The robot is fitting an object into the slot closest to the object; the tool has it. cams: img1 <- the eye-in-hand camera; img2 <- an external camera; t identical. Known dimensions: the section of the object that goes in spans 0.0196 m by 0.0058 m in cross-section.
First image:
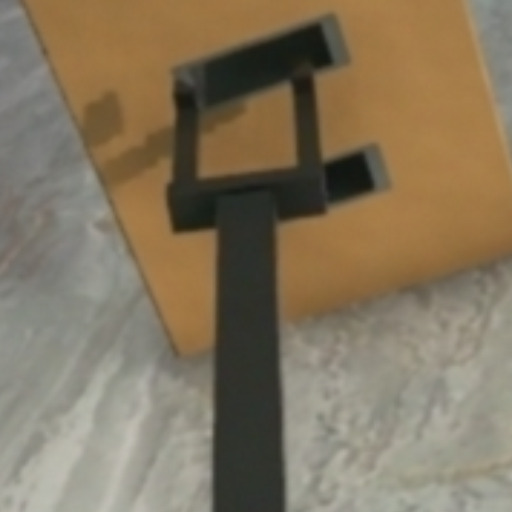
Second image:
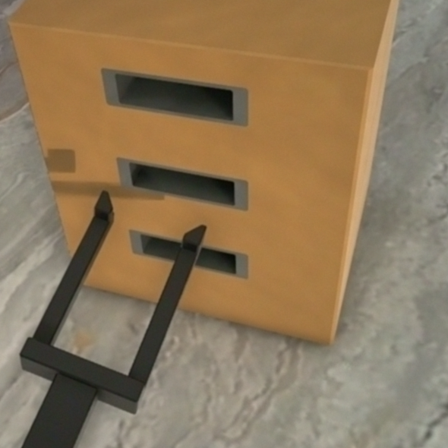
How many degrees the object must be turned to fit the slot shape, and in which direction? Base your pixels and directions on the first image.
12° counterclockwise
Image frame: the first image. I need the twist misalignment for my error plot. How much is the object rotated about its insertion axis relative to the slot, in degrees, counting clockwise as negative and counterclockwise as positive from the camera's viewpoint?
-12°
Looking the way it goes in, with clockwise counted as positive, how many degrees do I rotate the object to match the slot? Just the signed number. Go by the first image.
-12
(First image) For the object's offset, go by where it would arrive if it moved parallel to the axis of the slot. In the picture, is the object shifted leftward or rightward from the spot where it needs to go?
It's shifted leftward.
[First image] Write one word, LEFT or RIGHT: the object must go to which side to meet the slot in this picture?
RIGHT
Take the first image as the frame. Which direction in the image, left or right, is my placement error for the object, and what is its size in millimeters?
Left, 2 mm
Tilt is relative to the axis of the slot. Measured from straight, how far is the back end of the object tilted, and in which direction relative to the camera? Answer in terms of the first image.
5°, away from the camera
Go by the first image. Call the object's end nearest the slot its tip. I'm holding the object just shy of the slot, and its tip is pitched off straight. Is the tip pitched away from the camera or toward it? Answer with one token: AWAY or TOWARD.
TOWARD
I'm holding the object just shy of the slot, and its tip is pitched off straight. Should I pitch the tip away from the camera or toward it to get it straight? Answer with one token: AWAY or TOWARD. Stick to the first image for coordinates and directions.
AWAY
